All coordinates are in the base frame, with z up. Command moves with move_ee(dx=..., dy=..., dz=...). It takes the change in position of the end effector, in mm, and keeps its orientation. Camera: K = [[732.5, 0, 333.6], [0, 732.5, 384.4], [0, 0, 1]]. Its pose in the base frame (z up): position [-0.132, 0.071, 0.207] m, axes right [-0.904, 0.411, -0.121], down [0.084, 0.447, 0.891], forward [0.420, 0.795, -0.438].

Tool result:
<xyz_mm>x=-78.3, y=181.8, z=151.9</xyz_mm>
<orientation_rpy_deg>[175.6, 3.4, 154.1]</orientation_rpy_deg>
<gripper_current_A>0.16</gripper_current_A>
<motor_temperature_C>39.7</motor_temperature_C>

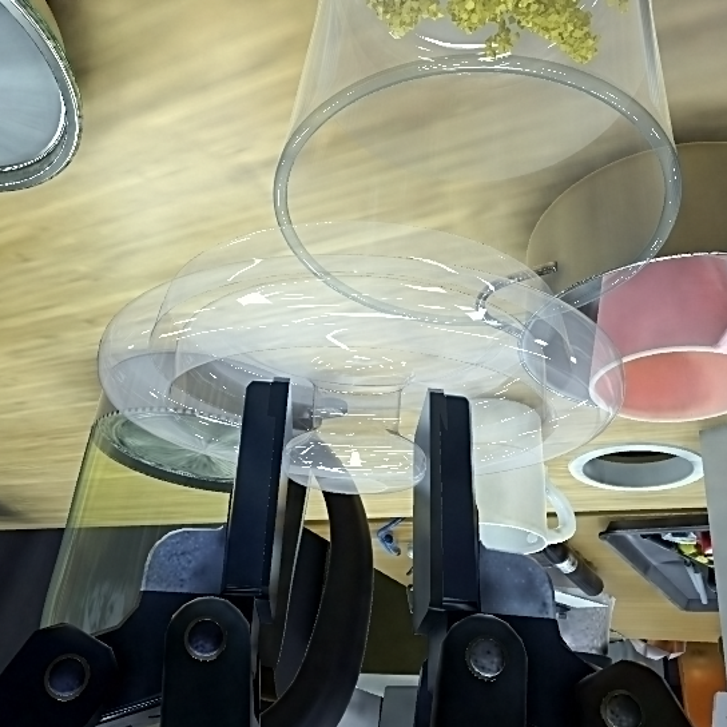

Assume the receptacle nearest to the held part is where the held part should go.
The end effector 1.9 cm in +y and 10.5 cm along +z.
move_ee(dx=0.0, dy=19.0, dz=105.0)
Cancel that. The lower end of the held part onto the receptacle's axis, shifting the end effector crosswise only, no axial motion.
move_ee(dx=-12.9, dy=20.0, dz=0.0)
